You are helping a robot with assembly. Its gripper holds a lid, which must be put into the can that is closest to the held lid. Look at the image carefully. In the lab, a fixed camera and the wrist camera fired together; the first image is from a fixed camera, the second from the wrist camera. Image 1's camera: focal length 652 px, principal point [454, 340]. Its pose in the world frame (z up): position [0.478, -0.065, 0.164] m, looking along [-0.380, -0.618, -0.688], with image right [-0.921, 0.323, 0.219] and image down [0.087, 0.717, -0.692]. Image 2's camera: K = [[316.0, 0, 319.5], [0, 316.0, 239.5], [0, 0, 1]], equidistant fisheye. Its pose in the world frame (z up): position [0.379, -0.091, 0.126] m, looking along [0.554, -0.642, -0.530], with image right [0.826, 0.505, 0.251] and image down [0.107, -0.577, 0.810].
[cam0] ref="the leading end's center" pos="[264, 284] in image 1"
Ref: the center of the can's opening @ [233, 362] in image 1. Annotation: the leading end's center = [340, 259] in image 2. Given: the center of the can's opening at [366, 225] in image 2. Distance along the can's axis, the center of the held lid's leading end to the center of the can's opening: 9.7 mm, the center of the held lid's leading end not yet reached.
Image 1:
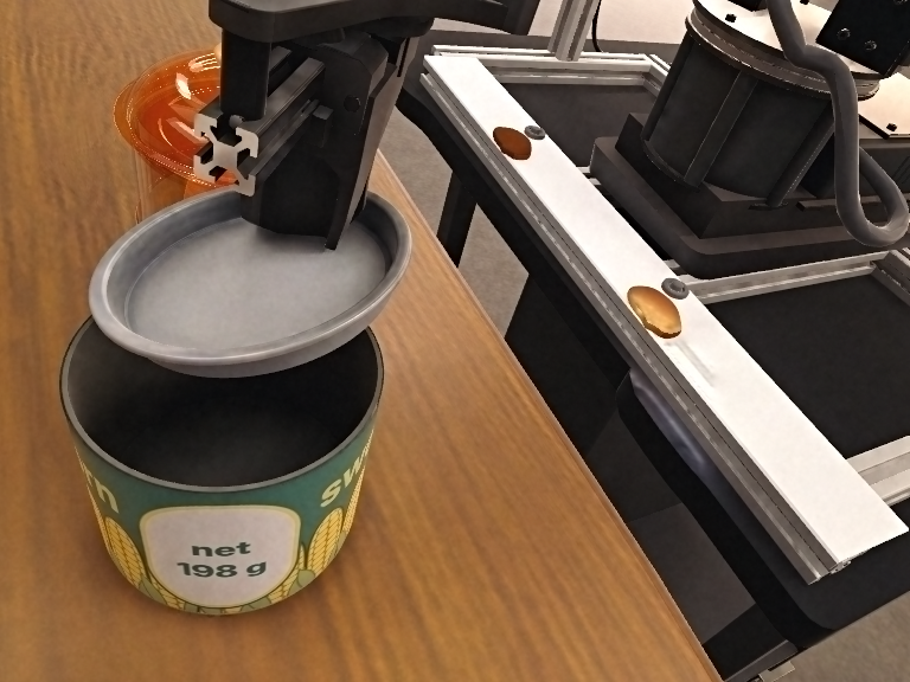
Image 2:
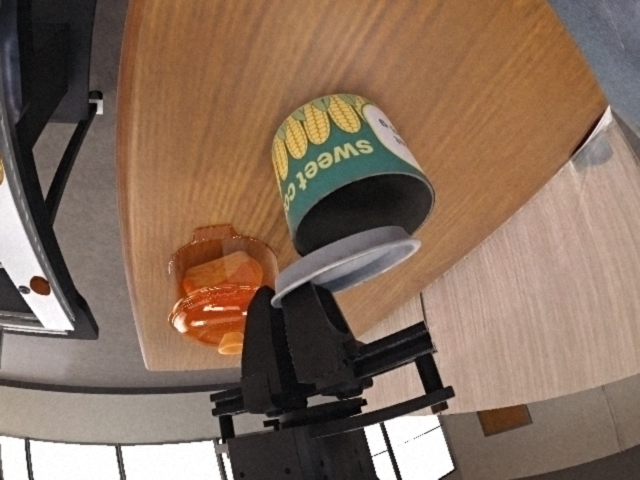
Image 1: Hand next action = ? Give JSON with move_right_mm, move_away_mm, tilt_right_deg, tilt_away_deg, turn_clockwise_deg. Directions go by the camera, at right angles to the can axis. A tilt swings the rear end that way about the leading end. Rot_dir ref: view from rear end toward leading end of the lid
{"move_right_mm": -6.4, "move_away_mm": -14.5, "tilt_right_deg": 14, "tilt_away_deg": -6, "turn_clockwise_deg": 0}
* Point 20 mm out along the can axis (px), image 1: [232, 292]
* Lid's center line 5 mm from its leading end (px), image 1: [259, 265]
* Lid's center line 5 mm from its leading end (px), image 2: [345, 270]
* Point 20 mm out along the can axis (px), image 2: [382, 264]
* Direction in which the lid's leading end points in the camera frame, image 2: [-0.36, -0.88, 0.30]
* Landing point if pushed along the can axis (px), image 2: [334, 241]
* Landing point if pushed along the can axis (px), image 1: [263, 315]
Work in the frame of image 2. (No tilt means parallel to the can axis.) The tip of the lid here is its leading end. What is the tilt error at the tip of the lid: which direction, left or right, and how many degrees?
Left, 3°
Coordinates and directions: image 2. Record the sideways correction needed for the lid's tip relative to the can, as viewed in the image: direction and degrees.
Right, 3°
